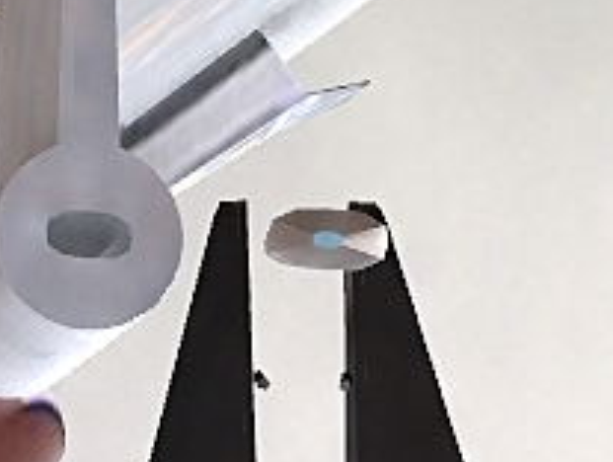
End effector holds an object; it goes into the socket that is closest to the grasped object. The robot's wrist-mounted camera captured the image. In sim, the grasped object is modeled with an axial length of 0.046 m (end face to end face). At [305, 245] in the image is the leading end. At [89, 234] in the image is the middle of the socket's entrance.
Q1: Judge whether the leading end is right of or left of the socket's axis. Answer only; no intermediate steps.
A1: right
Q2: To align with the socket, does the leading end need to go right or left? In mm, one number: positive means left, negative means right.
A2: 7.8
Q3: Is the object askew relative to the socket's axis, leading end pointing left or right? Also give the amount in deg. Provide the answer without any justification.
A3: 15 degrees right
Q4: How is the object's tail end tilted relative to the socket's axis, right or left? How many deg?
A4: 15 degrees left
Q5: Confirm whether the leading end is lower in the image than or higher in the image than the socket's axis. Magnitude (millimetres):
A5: 4.7 mm lower
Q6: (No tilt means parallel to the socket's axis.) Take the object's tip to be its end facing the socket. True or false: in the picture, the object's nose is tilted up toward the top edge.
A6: True
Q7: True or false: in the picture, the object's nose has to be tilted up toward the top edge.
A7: False
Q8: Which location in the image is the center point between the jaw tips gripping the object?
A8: [306, 188]
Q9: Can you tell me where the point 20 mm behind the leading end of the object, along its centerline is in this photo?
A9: [311, 242]
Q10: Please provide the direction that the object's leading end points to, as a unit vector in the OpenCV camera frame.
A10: [-0.04, 0.05, 1.00]
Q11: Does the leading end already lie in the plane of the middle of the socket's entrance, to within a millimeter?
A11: no
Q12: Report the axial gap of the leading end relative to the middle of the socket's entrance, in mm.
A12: 22.7
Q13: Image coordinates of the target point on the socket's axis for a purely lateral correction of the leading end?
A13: [169, 154]
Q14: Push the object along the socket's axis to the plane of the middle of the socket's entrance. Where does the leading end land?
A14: [206, 312]
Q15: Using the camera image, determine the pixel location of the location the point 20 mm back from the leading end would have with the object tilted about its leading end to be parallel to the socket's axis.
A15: [424, 165]
